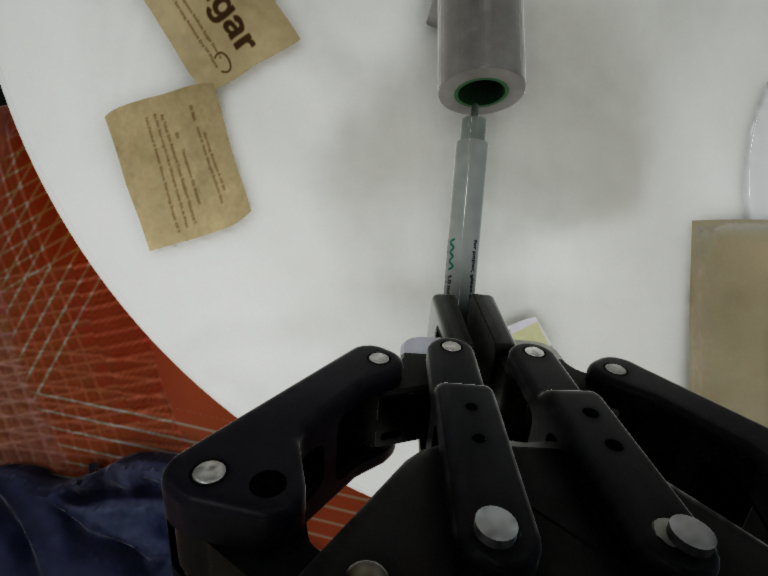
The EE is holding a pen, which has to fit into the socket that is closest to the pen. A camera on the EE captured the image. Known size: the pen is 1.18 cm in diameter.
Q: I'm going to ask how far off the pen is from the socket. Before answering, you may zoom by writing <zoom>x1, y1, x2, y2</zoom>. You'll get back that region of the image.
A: <zoom>370, 50, 540, 220</zoom>
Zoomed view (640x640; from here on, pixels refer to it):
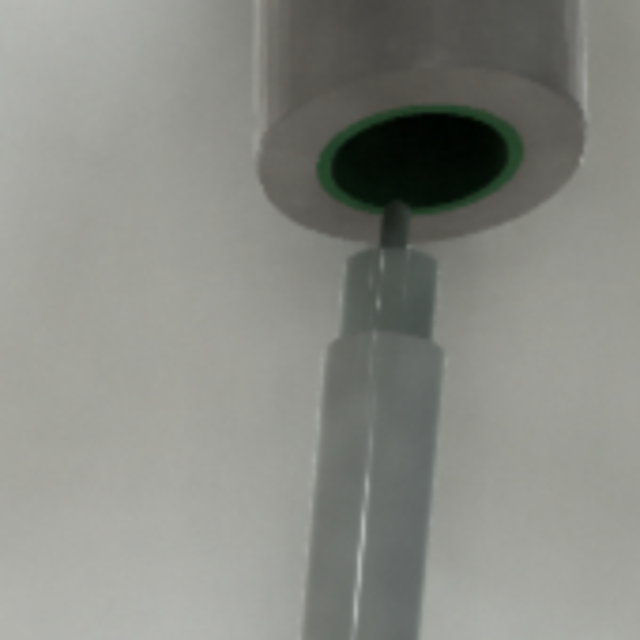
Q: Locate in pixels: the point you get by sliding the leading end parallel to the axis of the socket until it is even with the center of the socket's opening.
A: (397, 181)
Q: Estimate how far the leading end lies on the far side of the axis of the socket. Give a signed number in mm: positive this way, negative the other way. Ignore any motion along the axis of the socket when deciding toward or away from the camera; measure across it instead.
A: 3
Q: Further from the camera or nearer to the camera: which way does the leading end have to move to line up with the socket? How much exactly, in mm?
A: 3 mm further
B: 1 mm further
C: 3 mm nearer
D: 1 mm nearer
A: C
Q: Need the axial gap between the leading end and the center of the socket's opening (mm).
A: 2 mm
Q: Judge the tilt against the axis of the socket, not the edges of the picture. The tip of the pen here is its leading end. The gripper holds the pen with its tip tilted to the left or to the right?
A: The tip is tilted to the right.
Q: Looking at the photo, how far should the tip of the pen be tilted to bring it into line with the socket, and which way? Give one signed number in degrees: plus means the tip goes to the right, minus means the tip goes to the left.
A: -6°
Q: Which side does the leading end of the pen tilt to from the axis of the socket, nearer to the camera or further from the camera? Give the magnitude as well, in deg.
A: Nearer, 4 degrees
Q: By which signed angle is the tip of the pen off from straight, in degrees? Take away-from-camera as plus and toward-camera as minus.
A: -4°
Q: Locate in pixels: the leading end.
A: (397, 202)
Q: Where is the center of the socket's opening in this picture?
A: (419, 163)
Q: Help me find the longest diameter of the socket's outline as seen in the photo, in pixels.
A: 179 px
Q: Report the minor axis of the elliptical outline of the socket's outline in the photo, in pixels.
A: 94 px
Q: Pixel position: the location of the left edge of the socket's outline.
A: (330, 171)
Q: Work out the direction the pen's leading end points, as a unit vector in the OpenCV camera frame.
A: [0.10, -0.99, 0.07]
